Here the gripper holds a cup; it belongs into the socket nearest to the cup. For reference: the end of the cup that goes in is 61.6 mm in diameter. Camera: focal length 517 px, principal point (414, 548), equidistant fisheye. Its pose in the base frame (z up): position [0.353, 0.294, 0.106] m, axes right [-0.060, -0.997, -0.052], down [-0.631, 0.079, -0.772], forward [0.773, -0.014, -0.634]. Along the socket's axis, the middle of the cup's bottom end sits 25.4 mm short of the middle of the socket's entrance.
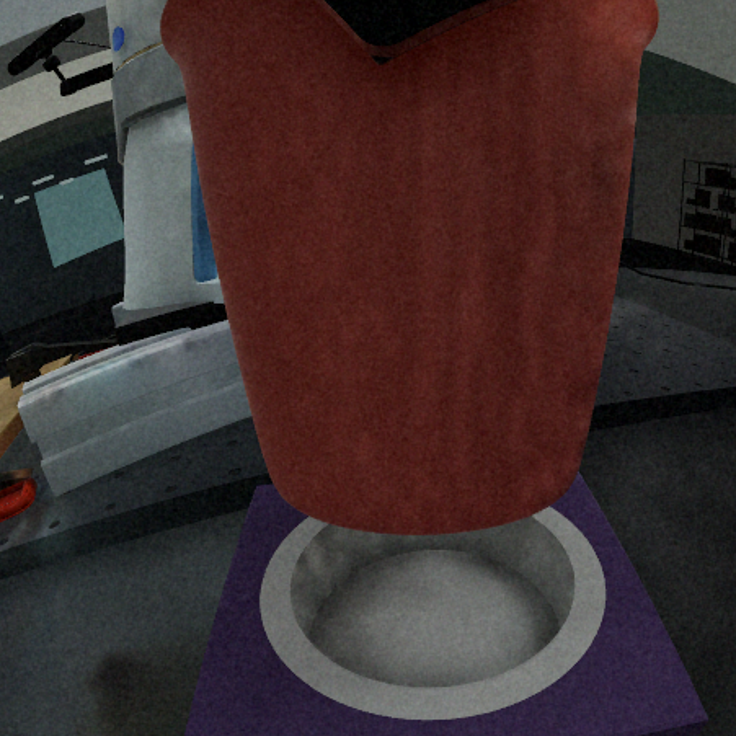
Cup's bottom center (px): (424, 466)
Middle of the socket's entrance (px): (431, 569)
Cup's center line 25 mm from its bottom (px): (420, 334)
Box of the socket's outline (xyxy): [291, 491, 575, 687]
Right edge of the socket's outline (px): (571, 562)
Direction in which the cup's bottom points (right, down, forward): [0.03, 0.86, 0.52]
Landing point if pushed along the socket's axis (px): (429, 566)
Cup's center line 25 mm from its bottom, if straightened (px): (417, 338)
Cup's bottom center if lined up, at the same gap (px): (427, 468)
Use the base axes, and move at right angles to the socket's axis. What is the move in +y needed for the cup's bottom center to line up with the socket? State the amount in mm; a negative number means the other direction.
-0.5
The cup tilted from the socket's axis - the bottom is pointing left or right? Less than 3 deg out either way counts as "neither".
neither
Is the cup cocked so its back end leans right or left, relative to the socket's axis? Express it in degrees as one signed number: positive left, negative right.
-1
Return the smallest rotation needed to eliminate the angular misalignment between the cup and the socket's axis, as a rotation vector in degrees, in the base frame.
[-2, -8, 0]
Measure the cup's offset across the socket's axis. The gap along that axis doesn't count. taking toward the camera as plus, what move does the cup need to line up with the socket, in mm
+0.9 mm
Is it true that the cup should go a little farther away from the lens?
No
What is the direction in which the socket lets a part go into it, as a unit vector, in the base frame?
[0.00, 0.00, -1.00]
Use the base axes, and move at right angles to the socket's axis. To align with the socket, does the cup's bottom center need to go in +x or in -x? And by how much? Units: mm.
1.0 mm -x
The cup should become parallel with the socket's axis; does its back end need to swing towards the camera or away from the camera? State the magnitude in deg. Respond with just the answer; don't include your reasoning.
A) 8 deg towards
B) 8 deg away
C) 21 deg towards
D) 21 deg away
A
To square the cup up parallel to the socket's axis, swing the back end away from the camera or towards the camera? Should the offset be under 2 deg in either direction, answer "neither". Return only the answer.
Towards
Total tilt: 8 deg
